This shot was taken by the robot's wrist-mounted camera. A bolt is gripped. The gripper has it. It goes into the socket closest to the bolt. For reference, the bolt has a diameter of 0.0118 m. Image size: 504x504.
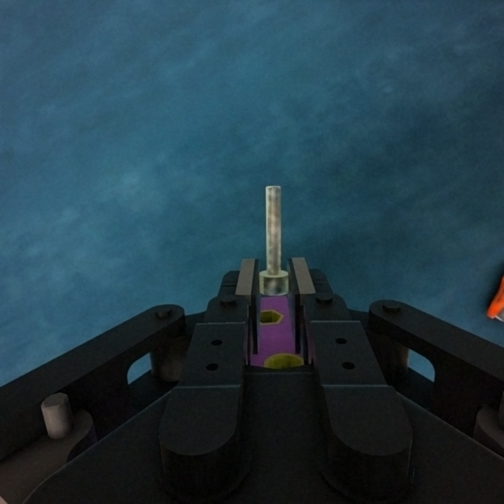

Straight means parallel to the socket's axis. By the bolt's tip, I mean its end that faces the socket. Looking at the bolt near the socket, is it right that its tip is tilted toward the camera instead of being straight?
Yes

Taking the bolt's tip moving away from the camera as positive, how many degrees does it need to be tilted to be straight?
6°

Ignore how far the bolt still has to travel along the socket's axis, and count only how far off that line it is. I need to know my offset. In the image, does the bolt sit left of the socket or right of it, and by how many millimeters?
Left of it, 4.6 mm

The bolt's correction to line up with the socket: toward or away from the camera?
Toward
